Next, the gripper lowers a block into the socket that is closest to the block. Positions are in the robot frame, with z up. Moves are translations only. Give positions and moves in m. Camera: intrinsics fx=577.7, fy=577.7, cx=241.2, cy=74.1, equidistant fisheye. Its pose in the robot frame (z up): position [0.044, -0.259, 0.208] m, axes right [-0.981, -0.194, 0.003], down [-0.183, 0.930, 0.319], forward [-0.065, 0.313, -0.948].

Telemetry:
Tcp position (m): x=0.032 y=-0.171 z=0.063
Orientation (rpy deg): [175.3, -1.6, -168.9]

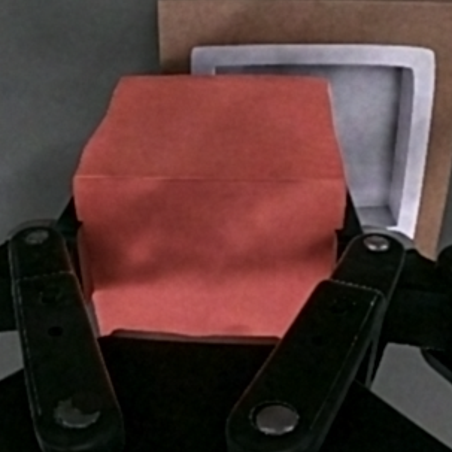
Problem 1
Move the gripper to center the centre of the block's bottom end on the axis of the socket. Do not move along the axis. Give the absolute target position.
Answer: x=0.004 y=-0.177 z=0.063

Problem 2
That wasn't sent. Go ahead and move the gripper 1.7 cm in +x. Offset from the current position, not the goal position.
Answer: x=0.017 y=0.000 z=0.000
